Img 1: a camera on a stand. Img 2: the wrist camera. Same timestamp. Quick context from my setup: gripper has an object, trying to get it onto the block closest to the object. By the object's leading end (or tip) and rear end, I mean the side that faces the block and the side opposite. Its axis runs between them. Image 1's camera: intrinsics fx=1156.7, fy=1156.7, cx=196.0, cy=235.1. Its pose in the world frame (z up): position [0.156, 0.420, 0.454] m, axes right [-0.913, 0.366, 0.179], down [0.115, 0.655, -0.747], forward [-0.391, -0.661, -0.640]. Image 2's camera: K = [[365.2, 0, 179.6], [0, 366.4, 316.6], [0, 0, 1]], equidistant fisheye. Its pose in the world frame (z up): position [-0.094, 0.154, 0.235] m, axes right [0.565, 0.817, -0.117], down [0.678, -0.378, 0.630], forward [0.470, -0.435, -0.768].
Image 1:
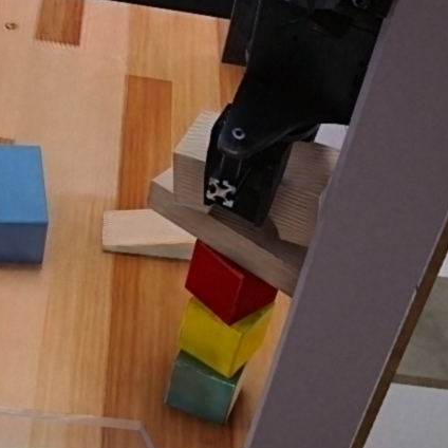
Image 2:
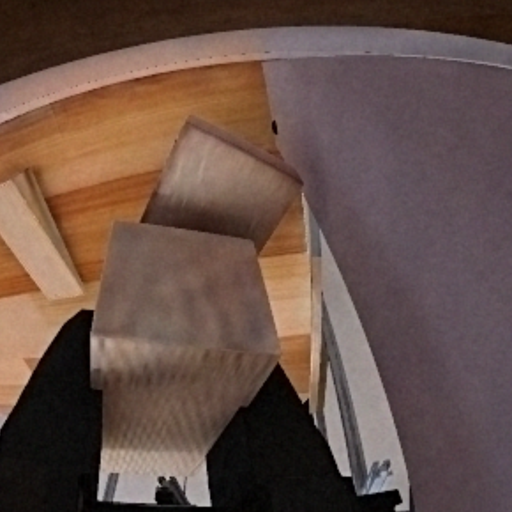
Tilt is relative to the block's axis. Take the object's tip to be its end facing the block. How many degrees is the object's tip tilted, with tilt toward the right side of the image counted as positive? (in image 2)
-10°

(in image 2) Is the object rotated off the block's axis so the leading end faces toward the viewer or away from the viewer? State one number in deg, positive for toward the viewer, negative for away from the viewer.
7

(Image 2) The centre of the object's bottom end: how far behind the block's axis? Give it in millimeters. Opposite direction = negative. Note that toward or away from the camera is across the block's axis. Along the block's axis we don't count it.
1.6

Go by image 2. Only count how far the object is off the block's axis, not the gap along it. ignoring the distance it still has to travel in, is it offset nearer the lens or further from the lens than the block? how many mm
further from the lens, 1.6 mm

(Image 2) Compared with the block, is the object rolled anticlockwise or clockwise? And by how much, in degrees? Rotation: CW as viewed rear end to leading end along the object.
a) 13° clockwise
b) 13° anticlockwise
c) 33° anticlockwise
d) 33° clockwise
b

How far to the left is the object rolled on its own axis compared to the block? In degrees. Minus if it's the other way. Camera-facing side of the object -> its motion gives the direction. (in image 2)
13

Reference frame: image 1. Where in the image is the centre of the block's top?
(256, 217)

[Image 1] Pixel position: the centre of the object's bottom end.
(256, 204)

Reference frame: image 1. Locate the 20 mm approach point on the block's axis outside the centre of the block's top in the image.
(267, 179)

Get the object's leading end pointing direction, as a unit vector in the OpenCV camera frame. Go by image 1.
[0.00, 0.69, 0.72]

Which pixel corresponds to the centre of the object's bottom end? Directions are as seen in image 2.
(161, 327)

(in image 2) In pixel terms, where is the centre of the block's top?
(163, 304)

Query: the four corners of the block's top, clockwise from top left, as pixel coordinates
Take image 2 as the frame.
(183, 121), (306, 184), (154, 409), (77, 379)

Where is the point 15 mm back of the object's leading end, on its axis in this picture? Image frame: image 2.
(161, 377)

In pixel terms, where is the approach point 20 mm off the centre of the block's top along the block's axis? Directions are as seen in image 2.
(150, 358)

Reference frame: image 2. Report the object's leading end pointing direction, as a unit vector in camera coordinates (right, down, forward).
[-0.02, -0.74, 0.67]

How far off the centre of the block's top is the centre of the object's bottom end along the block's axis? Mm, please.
7.1 mm

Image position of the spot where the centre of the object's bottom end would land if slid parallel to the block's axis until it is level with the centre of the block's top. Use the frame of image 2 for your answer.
(165, 309)

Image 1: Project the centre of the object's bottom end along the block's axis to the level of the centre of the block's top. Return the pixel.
(252, 217)
